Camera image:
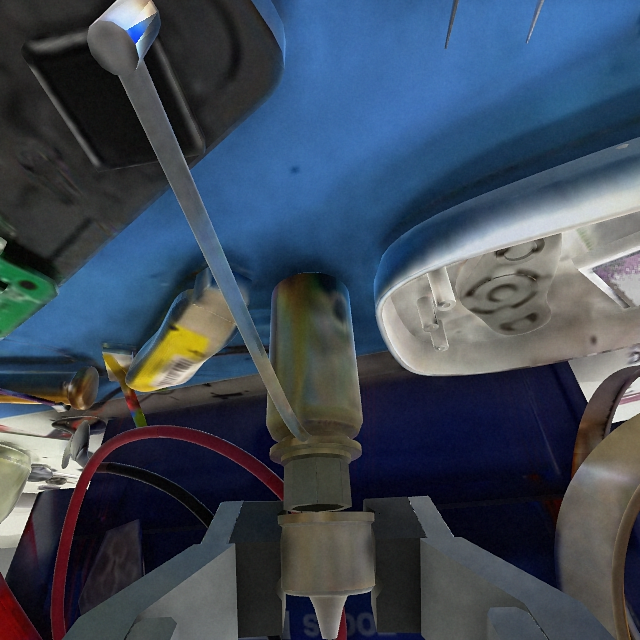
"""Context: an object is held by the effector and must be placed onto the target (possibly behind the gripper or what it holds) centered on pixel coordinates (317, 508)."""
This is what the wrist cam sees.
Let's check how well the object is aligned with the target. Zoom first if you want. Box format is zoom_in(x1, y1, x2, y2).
zoom_in(230, 400, 470, 640)
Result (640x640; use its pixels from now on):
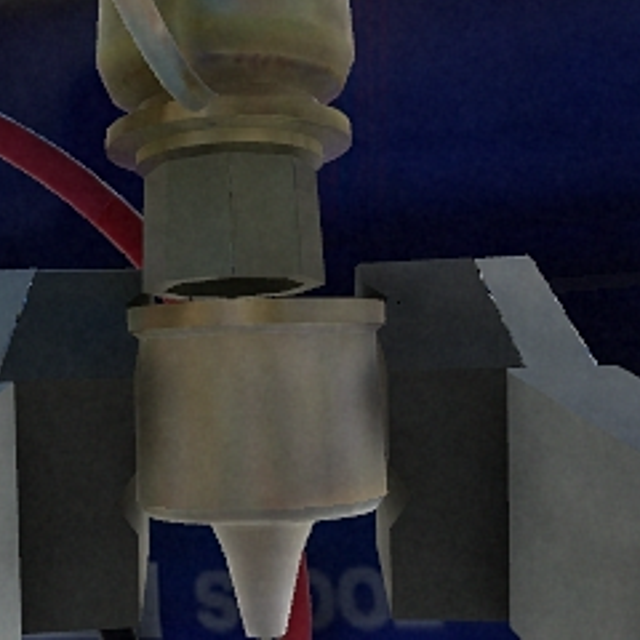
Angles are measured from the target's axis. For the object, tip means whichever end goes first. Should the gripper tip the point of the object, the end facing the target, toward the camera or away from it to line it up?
Away from it
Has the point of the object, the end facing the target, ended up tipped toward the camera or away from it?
Toward the camera
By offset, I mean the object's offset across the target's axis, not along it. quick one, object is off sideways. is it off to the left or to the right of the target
to the right
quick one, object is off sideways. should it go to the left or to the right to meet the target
to the left
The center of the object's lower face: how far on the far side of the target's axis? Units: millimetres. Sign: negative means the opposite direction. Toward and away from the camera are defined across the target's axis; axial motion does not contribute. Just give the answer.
1.9
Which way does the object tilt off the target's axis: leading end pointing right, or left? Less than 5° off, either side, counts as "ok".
ok
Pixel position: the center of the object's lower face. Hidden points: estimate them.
(255, 306)
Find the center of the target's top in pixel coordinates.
(234, 288)
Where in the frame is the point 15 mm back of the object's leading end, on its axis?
(263, 553)
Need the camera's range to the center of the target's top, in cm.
8.3 cm
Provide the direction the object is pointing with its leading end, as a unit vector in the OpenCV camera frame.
[-0.03, -0.86, 0.52]
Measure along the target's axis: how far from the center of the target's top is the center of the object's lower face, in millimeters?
1.1 mm
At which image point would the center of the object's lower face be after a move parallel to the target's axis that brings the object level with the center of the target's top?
(254, 290)
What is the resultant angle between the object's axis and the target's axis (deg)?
4°
